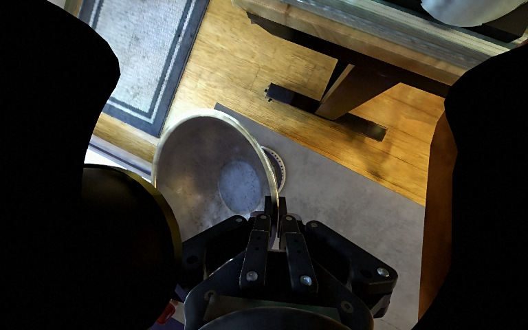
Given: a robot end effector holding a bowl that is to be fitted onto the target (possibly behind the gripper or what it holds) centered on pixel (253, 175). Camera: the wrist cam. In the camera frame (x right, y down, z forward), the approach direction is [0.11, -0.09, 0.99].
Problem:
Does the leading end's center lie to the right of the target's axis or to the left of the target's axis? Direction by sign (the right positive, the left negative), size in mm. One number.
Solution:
-18
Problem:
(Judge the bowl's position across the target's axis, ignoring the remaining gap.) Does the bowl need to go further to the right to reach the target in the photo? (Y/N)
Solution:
Y
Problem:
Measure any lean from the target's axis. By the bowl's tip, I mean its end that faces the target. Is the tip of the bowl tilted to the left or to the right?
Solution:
The tip is tilted to the right.
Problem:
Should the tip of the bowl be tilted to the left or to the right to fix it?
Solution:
The tip should be tilted to the left.
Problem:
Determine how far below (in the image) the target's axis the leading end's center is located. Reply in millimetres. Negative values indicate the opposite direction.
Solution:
9
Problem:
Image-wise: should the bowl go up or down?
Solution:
Up
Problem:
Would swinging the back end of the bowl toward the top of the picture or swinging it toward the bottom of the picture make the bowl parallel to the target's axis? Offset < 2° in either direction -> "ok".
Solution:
ok
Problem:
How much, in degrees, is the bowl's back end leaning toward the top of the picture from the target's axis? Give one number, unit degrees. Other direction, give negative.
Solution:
0.1
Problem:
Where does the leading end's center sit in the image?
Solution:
(238, 185)
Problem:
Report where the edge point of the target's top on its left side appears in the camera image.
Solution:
(225, 175)
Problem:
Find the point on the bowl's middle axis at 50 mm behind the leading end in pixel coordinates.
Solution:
(215, 191)
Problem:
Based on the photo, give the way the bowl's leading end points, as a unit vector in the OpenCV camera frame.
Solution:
[0.49, -0.08, 0.87]
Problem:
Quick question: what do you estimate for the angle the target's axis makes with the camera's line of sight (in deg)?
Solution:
12.6°
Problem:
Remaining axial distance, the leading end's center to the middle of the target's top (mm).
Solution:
Hard to tell when looking along the axis: probably 17 to 49 mm. A side view would help.
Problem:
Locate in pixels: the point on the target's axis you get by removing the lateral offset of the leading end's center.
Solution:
(249, 179)
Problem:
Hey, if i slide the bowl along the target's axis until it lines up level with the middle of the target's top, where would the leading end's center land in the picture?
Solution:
(243, 181)
